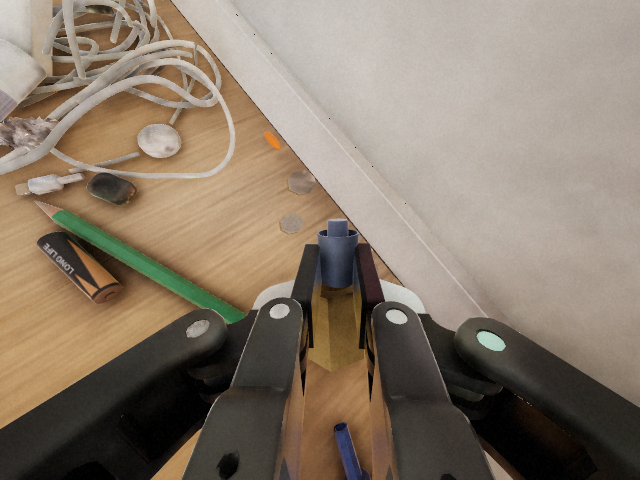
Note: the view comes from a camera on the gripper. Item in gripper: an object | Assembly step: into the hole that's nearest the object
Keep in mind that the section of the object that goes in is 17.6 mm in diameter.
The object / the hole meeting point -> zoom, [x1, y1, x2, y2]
[230, 170, 430, 370]
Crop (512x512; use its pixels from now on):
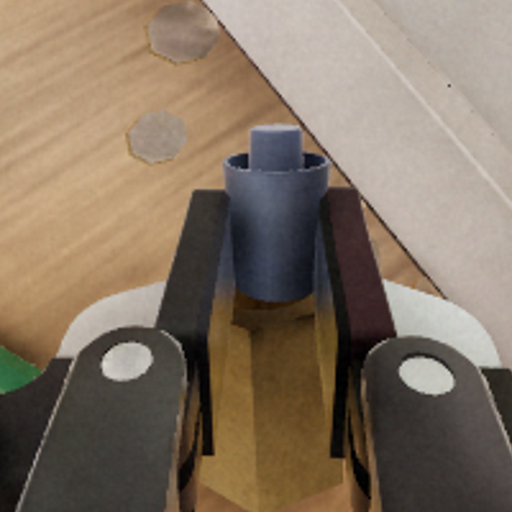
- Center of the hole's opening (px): (258, 282)
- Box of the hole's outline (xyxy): [202, 260, 315, 310]
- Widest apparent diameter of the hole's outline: 112 px
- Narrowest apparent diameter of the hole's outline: 50 px
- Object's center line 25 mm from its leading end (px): (275, 146)
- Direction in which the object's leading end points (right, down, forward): [0.03, 0.97, 0.24]
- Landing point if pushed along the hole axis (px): (277, 319)
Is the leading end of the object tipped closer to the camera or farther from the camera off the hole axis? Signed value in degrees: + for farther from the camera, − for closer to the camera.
-1.5
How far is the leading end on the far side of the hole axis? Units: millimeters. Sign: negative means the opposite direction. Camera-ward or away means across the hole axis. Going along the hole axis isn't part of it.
-15.3
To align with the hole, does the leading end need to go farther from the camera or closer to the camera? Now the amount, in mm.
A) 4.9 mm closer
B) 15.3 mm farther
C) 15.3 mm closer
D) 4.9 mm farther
B
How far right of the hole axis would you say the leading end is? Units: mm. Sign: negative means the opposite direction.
3.5
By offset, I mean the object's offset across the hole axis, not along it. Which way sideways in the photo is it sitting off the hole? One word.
right
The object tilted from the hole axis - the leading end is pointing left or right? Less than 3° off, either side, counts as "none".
none
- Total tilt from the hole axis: 2.2°
